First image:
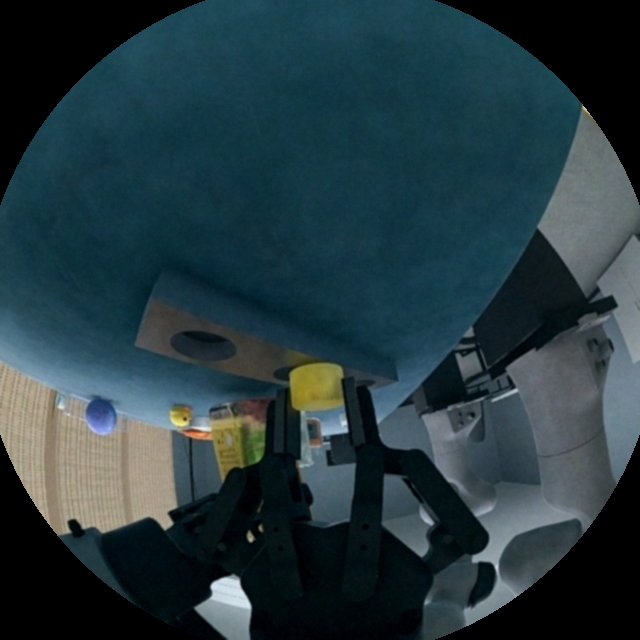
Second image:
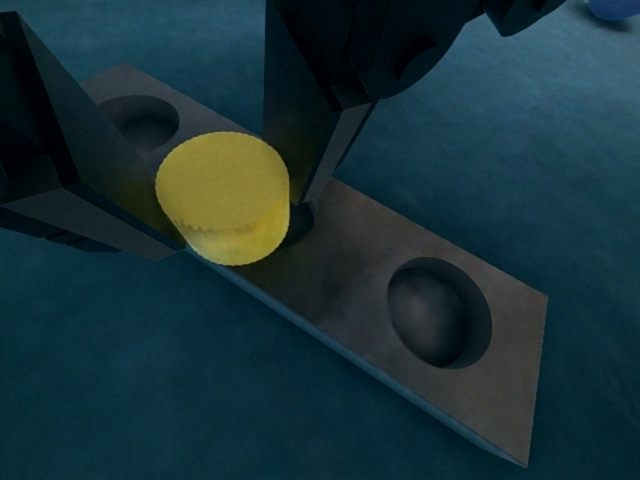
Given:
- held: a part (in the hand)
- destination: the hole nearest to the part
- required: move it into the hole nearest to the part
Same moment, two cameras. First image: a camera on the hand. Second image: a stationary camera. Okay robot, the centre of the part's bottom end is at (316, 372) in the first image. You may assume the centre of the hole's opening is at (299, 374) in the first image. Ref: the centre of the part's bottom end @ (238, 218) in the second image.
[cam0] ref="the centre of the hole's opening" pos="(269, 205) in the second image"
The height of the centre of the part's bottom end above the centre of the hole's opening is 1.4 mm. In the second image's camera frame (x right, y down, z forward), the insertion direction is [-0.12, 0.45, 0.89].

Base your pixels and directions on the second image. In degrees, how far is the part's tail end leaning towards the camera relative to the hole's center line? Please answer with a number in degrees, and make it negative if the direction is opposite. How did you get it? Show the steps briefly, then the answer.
If it were straight, the part would be seen about 33° from end-on
It's seen about 33° from end-on
Its tail end leans 33 - 33 = 0°
=> 0
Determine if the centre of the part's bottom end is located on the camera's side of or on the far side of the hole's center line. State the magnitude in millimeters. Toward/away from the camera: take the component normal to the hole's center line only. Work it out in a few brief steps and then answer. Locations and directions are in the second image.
The second image: leading end at (238, 218), hole at (269, 205)
The first image: leading end at (316, 372), hole at (299, 374)
Let g be the gap along the axis, d the offset away from the second image's camera, and s the offset to the right in the second image
s ≈ -9.7 mm
In the second image it looks -3.3 mm out along the axis: 0.57 g + 0.82 d + 0.09 s = -3.3
In the first image it looks -0.1 mm out along the axis: 0.95 g + 0.32 d + 0.02 s = -0.1
Solving: g = 1.4 mm, d = -4.0 mm
=> Camera's side, 4.0 mm
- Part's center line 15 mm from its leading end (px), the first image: (318, 398)
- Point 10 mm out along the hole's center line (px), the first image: (300, 390)
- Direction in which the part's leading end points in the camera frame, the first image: [-0.11, -0.85, 0.52]
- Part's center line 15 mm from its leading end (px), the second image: (228, 187)
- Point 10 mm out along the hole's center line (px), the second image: (266, 185)
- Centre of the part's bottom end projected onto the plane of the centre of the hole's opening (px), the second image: (239, 221)
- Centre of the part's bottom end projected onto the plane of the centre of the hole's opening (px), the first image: (315, 370)
